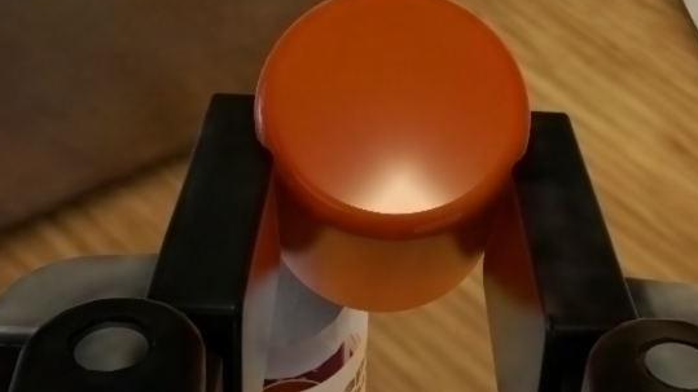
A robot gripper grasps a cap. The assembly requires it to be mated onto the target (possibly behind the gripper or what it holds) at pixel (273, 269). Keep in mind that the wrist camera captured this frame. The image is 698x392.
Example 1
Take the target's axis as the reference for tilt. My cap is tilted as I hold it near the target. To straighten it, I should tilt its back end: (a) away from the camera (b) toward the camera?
a
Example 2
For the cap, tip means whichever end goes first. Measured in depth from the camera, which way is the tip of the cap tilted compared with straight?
Away from the camera
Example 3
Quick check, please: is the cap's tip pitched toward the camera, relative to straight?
No
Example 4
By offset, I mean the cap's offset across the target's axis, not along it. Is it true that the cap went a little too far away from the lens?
No
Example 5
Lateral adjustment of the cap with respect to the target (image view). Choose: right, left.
Left
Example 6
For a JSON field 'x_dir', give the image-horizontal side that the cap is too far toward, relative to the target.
right
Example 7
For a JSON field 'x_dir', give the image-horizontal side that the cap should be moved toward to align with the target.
left
